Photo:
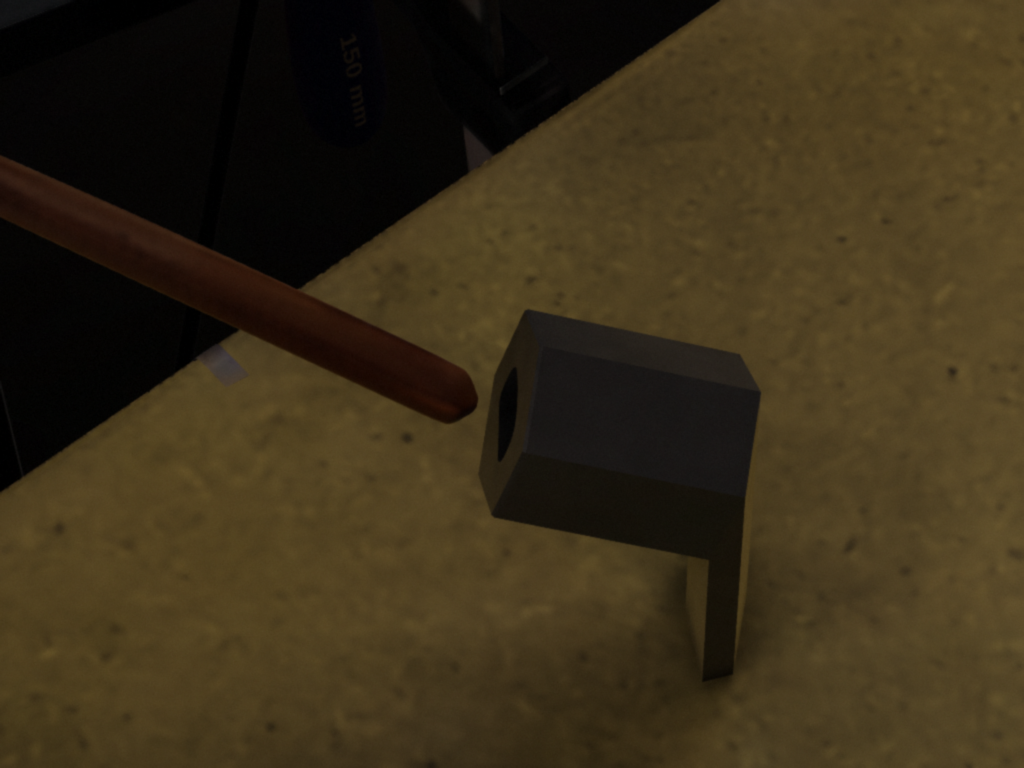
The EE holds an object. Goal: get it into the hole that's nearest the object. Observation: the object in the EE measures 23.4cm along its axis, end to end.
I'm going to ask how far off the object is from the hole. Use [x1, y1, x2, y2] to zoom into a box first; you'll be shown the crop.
[270, 270, 590, 590]
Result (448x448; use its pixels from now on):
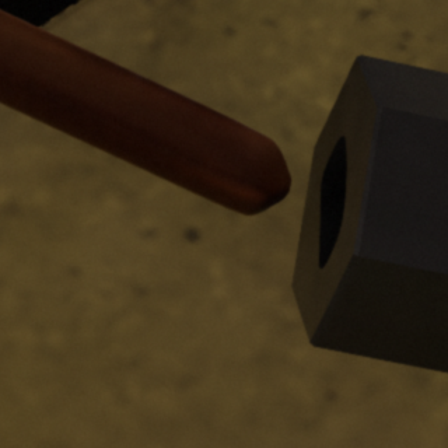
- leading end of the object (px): (287, 190)
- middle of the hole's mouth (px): (333, 198)
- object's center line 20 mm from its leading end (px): (146, 124)
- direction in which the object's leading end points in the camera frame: [0.88, 0.41, 0.25]
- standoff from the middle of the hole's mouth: 5.9 mm
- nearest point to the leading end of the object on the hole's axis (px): (287, 189)
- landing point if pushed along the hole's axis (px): (332, 199)
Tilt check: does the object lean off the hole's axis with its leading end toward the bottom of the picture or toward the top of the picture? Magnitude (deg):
down, 13 degrees
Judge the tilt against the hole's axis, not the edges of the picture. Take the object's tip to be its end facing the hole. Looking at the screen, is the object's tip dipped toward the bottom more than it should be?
Yes
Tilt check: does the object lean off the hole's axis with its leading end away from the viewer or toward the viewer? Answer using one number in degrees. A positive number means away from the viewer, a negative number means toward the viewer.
3
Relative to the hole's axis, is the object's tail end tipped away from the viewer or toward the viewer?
toward
